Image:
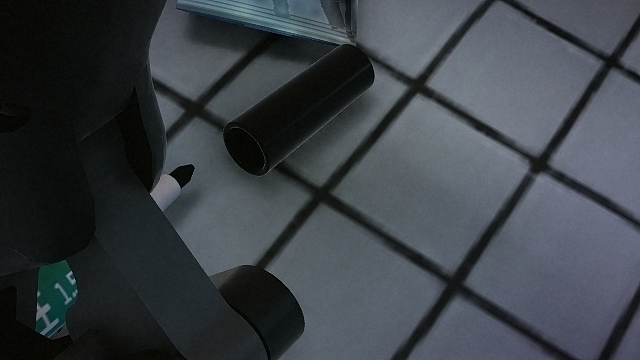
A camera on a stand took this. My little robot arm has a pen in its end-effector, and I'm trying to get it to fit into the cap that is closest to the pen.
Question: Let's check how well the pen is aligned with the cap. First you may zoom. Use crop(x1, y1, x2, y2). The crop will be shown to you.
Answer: crop(110, 70, 300, 260)
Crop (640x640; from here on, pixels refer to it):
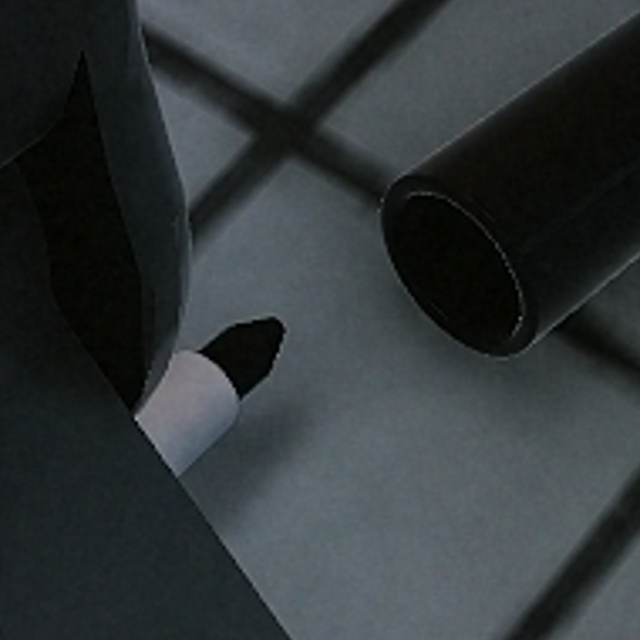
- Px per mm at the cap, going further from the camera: 7.4
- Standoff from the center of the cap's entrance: 13.1 mm
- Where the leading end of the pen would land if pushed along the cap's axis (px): (408, 228)

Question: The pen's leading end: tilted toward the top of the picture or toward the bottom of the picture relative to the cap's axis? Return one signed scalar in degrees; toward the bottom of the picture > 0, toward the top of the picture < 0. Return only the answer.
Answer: -3
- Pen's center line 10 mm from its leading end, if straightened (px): (171, 404)
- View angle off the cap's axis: 59°

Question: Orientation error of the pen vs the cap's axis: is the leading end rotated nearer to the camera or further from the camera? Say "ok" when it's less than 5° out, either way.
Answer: ok

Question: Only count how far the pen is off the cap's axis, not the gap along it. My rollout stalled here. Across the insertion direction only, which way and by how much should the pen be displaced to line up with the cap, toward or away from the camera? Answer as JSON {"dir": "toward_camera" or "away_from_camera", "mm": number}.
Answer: {"dir": "toward_camera", "mm": 1.7}

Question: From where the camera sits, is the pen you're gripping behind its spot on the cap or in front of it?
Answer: Behind
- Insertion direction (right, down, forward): [0.65, -0.53, 0.55]
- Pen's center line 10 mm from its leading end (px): (179, 409)
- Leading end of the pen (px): (276, 326)
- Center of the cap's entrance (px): (454, 269)
